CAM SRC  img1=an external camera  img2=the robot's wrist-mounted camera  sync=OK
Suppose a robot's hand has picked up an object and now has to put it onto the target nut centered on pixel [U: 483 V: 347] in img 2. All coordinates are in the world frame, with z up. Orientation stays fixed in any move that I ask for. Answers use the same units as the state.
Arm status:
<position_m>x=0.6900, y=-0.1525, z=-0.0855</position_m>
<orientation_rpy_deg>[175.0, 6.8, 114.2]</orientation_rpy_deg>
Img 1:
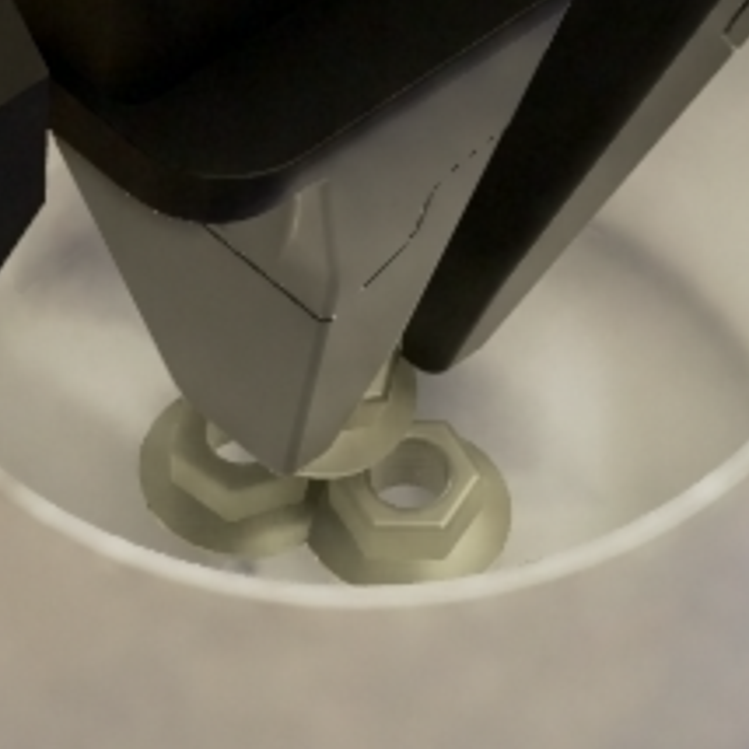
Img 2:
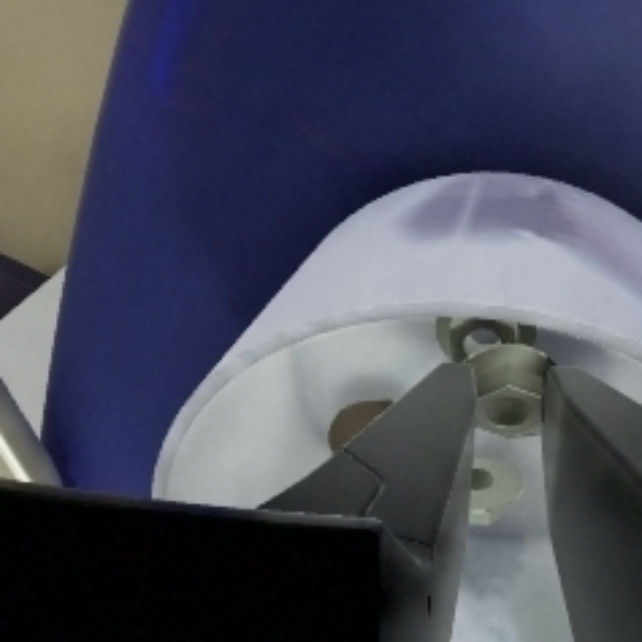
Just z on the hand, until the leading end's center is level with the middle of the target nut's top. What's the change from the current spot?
x=0.0000, y=0.0000, z=-0.0043

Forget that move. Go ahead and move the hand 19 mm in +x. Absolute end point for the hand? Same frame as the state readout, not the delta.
x=0.7090, y=-0.1525, z=-0.0855

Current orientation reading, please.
[175.0, 6.8, 114.2]
